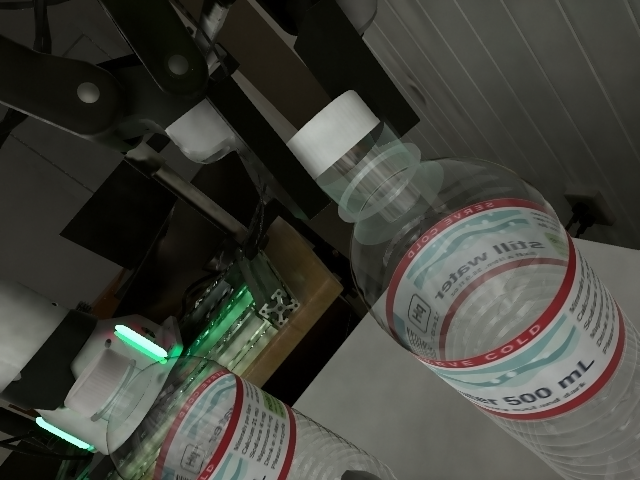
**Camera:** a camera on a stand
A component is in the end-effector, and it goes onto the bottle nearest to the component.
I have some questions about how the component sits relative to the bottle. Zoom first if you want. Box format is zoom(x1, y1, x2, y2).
zoom(280, 100, 450, 270)
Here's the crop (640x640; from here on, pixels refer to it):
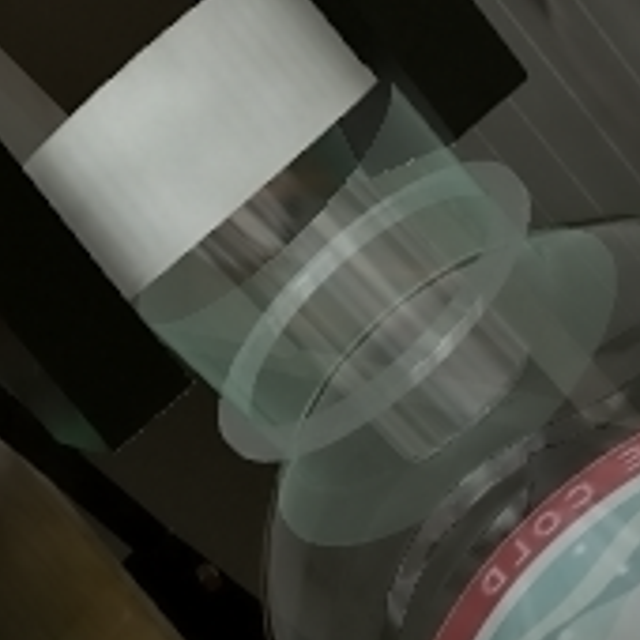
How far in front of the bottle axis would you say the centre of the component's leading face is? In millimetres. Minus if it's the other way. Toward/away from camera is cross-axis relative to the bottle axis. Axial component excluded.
-2.5
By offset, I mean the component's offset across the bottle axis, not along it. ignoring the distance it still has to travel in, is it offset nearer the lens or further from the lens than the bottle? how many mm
further from the lens, 2.5 mm
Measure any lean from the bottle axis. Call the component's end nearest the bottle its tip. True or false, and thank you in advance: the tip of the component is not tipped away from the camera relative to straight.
True
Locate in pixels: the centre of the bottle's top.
(357, 301)
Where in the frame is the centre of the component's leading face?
(227, 209)
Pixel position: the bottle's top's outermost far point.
(310, 255)
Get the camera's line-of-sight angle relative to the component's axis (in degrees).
88°
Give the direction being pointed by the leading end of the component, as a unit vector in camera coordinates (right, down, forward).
[0.65, 0.74, 0.16]
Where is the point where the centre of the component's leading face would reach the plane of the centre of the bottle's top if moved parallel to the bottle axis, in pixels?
(326, 312)
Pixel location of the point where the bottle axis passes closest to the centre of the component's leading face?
(256, 194)
